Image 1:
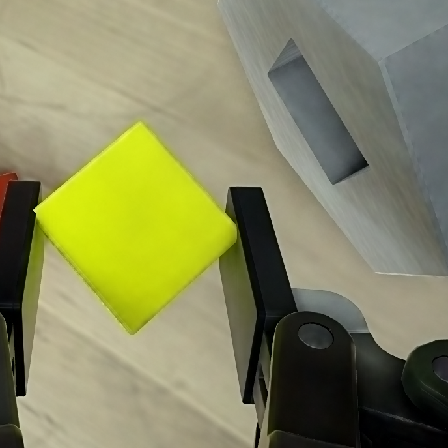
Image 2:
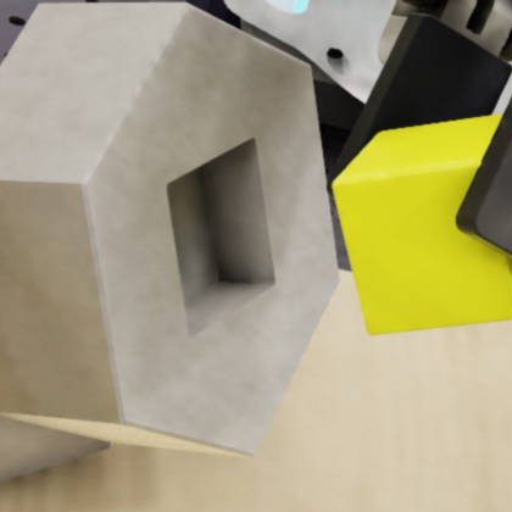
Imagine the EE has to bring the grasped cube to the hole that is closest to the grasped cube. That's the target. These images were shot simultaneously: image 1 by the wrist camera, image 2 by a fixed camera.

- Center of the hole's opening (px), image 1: x=313, y=116
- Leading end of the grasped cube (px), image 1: x=184, y=188
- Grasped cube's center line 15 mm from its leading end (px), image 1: x=131, y=234
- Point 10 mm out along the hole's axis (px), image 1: x=273, y=138
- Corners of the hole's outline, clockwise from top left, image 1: x=291, y=36, x=371, y=169, x=332, y=185, x=266, y=74
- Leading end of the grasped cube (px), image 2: x=372, y=232
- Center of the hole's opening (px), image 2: x=222, y=236
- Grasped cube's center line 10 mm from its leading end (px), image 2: x=424, y=225
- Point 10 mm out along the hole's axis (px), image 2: x=267, y=238
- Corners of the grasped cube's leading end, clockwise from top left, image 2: x=377, y=130, x=412, y=277, x=366, y=337, x=329, y=182
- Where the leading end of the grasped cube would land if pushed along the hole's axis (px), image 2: x=222, y=224
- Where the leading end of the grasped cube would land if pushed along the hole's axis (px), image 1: x=316, y=116

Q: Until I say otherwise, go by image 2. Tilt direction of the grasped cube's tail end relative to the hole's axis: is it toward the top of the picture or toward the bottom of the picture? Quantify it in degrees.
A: 9.5° up

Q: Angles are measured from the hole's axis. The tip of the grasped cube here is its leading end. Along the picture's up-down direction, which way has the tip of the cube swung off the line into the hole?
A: Downward

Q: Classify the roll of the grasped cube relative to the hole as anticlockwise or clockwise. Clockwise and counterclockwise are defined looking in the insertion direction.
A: Anticlockwise

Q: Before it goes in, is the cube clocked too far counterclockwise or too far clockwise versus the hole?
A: counterclockwise

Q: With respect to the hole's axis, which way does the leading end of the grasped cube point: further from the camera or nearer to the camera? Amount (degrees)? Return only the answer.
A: 10.2° nearer

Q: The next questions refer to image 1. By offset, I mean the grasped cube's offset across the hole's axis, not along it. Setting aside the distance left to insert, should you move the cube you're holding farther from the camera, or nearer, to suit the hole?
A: Farther

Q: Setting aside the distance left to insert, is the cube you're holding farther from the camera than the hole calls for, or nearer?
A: Nearer
